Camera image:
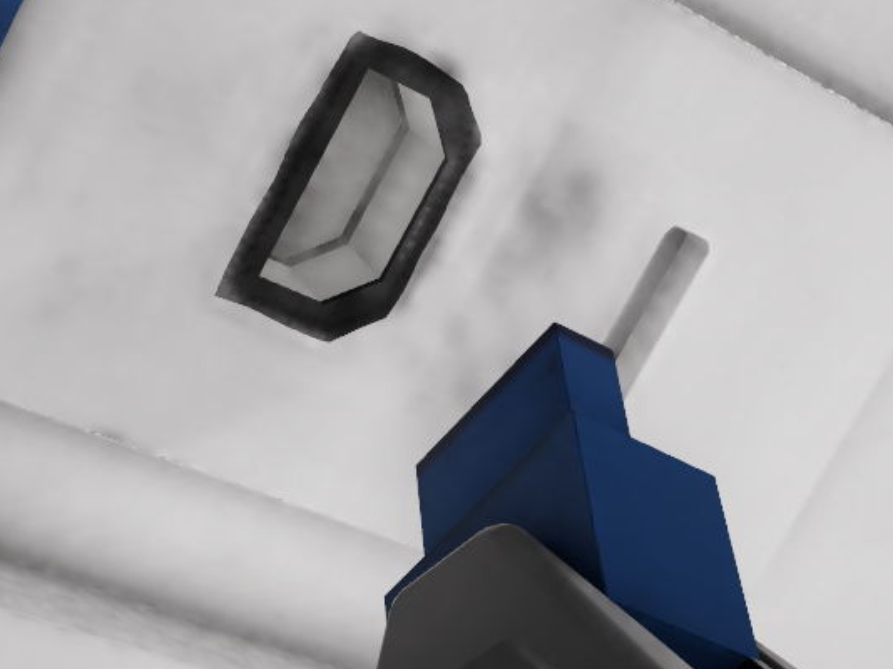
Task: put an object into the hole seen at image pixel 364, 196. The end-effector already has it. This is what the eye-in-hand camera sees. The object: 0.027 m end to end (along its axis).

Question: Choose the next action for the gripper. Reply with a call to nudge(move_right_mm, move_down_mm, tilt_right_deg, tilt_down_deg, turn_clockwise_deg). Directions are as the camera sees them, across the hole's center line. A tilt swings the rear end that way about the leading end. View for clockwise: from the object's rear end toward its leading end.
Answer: nudge(-4.6, -10.1, 16, -19, 0)
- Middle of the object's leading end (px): (527, 416)
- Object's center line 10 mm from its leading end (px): (543, 521)
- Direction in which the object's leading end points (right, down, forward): [-0.08, -0.68, 0.73]
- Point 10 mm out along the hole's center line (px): (409, 239)
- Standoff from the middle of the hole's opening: 21.1 mm
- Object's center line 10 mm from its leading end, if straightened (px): (587, 477)
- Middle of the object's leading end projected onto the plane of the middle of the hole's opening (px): (421, 308)
